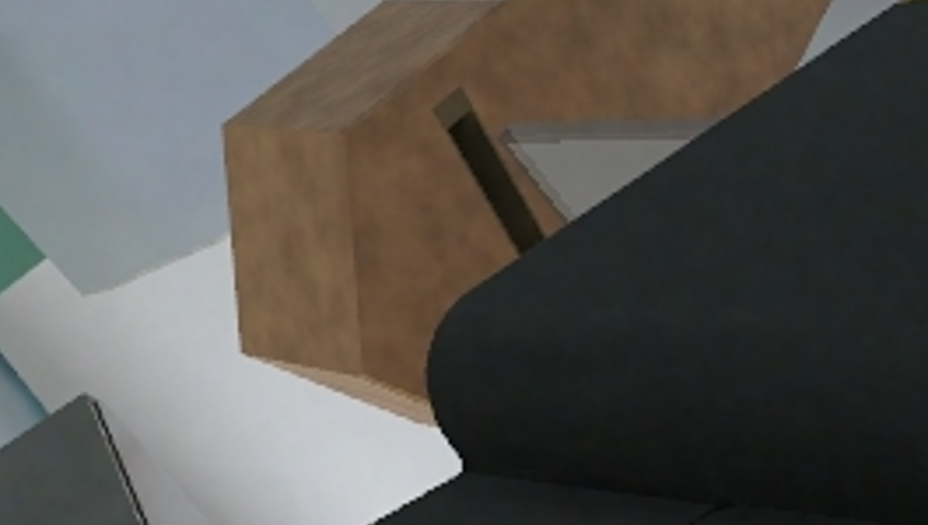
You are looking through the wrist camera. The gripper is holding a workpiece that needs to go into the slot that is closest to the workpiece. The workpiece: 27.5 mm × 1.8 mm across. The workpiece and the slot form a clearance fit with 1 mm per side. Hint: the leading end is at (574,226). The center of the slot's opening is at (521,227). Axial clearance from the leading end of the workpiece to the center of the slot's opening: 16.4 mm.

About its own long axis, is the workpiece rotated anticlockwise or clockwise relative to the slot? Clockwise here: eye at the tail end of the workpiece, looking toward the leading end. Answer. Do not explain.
Anticlockwise
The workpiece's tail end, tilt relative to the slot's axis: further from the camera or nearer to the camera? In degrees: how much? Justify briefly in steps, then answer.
If it were straight, the workpiece would be seen about 40° from end-on
It's seen about 41° from end-on
Its tail end leans 41 - 40 = 1° further from the camera, so its leading end points nearer to the camera
Answer: Further, 1°
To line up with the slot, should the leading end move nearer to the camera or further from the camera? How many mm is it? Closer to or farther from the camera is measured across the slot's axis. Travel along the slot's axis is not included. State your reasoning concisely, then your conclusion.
Leading end at (574,226), slot at (521,227)
Gap along the axis ≈ 16.4 mm
Pushed straight in, it lands at (475,215)
Its miss has a component of 47.5 px nearer to the camera
Scale that way ≈ 7.38 px/mm
Offset = 47.5 / 7.38 = 6.4 mm
Answer: Further, 6.4 mm
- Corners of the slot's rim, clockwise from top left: (447,129), (471,109), (590,318), (569,339)
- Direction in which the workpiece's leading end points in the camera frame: [-0.79, -0.01, 0.61]
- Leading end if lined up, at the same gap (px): (620,238)
